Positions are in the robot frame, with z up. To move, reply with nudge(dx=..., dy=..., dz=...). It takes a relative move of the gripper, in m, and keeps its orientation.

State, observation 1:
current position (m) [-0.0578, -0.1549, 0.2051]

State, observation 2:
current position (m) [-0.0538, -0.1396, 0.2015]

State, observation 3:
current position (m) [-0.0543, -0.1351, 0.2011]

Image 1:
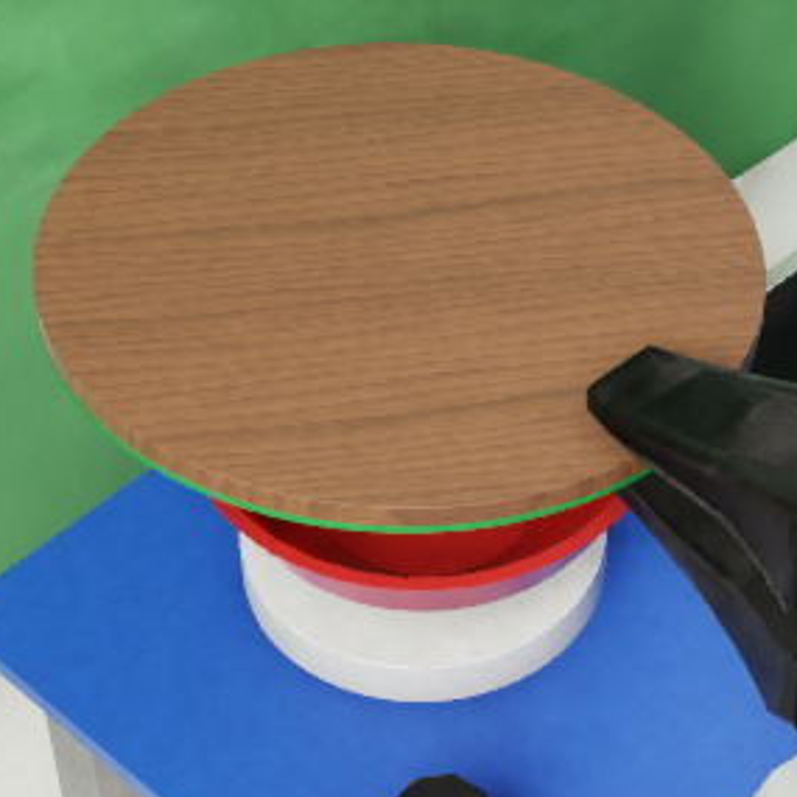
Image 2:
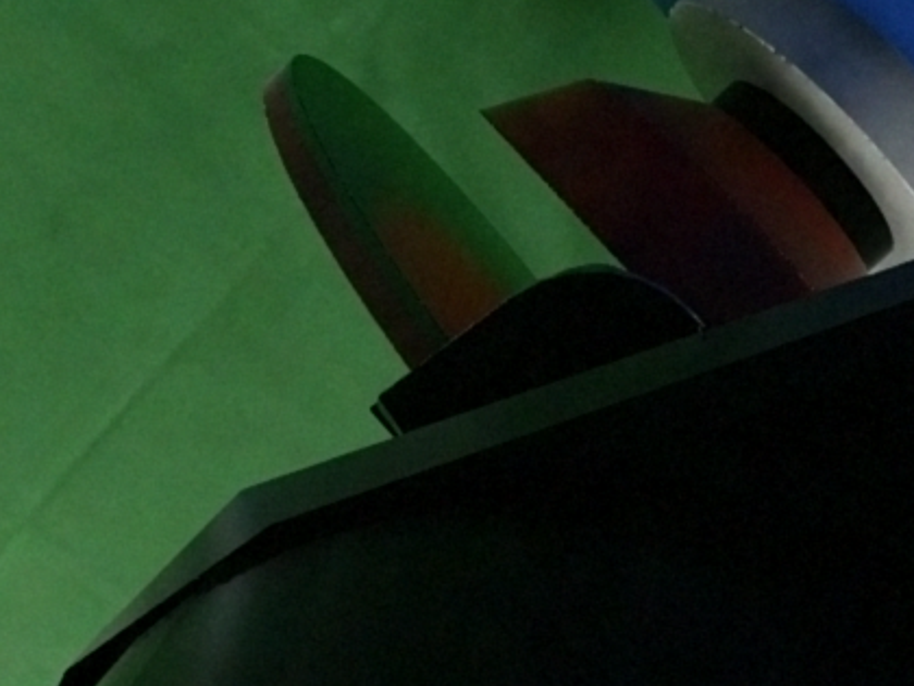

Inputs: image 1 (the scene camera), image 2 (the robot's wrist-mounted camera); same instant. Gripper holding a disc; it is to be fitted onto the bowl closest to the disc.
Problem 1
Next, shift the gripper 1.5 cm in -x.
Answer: nudge(dx=-0.0150, dy=0.0000, dz=0.0000)
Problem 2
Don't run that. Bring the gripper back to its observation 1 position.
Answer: nudge(dx=-0.0035, dy=-0.0198, dz=0.0040)
